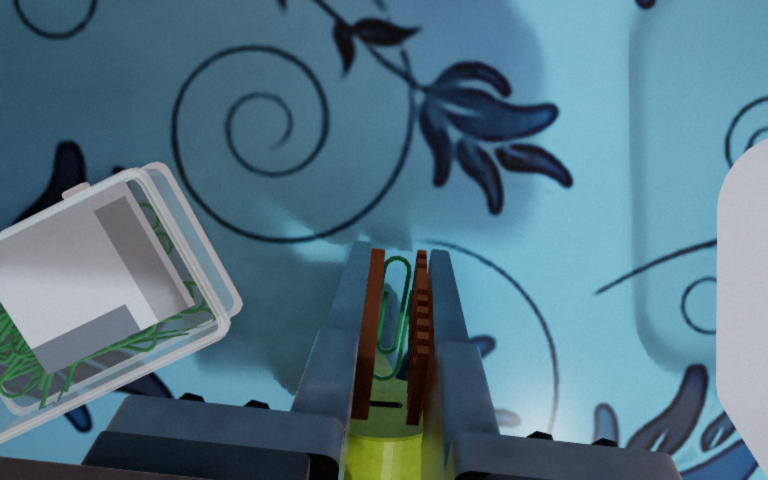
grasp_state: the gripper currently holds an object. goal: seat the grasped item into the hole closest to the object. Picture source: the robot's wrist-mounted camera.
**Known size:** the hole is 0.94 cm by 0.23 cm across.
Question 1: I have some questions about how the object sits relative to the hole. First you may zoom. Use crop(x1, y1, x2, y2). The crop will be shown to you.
crop(280, 220, 510, 450)
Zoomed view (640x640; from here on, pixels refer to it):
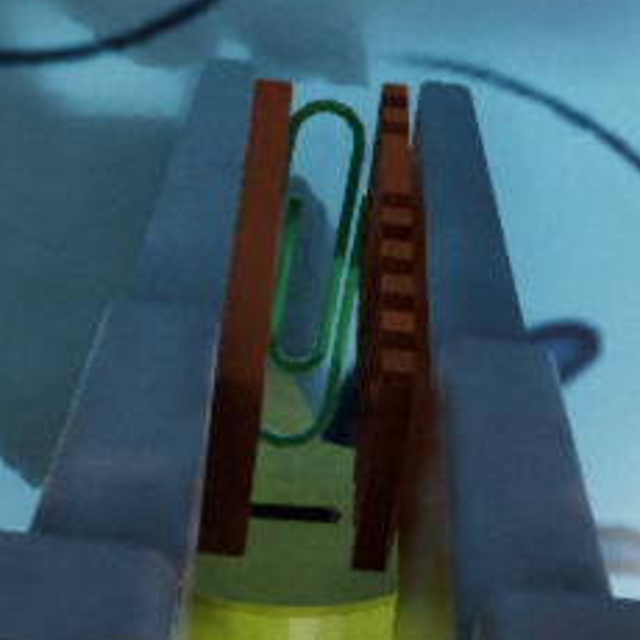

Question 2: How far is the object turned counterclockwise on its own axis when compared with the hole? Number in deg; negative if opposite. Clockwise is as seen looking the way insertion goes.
-2

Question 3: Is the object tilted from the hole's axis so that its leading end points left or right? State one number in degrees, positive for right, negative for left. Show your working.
Leading end at (277, 447)
20 mm back along its center line: (320, 213)
If it were straight, that would be at (298, 215)
The difference has a component of 22.1 px right
At about 12.48 px/mm, that's 22.1 / 12.48 = 1.8 mm
Its rear end leans asin(1.8 / 20) = 5° that way, so its leading end points left
=> -5

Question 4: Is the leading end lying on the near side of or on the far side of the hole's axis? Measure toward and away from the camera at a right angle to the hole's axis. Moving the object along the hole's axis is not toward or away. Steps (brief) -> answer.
Leading end at (277, 447), hole at (272, 511)
Gap along the axis ≈ 1.5 mm
Pushed straight in, it lands at (275, 465)
Its miss has a component of 46.7 px to the far side
Scale that way ≈ 5.59 px/mm
Offset = 46.7 / 5.59 = 8.4 mm
=> far side

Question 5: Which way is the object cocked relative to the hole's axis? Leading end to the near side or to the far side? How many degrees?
near side, 3 degrees

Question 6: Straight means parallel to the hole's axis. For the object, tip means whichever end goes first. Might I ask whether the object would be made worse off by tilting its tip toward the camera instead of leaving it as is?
Yes

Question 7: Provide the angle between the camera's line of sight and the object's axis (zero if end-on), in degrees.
69 degrees

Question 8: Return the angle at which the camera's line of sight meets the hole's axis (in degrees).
64 degrees

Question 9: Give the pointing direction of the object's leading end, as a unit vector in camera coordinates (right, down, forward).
[-0.17, 0.97, 0.15]
